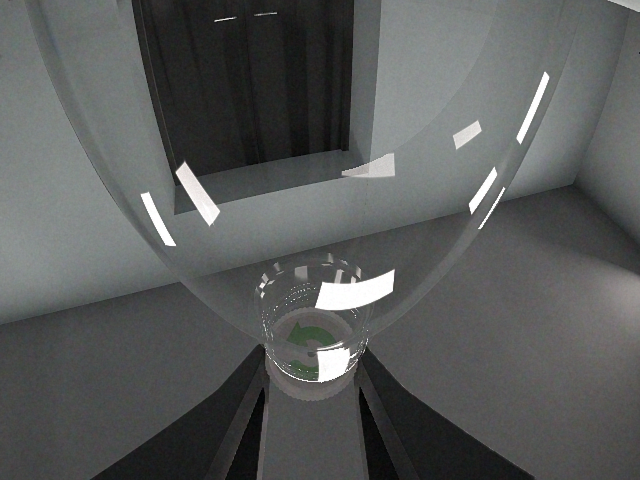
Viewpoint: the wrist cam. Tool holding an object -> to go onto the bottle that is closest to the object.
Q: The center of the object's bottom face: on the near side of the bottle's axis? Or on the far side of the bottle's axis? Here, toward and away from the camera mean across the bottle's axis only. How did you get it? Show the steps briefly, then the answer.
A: Leading end at (311,354), bottle at (315,338)
Gap along the axis ≈ 13.9 mm
Pushed straight on, it lands at (309,333)
Its miss has a component of 4.9 px to the far side
Scale that way ≈ 3.0 px/mm
Offset = 4.9 / 3.0 = 1.6 mm
=> Far side

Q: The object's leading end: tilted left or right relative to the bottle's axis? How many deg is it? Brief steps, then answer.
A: Leading end at (311,354)
10 mm back along its center line: (311,353)
If it were straight, that would be at (312,366)
The difference has a component of 0.0 px right
At about 2.84 px/mm, that's 0.0 / 2.84 = 0.0 mm
Its rear end leans asin(0.0 / 10) = 0° that way
=> 0°

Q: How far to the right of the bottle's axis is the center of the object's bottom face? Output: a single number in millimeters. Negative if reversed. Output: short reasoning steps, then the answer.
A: Leading end at (311,354), bottle at (315,338)
Gap along the axis ≈ 13.9 mm
Pushed straight on, it lands at (309,333)
Its miss has a component of 5.3 px left
Scale that way ≈ 3.48 px/mm
Offset = 5.3 / 3.48 = 1.5 mm
=> -1.5

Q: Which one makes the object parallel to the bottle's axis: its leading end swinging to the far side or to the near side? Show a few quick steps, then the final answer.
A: Leading end at (311,354)
10 mm back along its center line: (311,353)
If it were straight, that would be at (312,366)
The difference has a component of 11.6 px to the far side
At about 2.52 px/mm, that's 11.6 / 2.52 = 4.6 mm
Its rear end leans asin(4.6 / 10) = 27° that way, so its leading end points to the near side
=> Far side
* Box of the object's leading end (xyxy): [263, 306, 359, 401]
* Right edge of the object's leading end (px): (359,351)
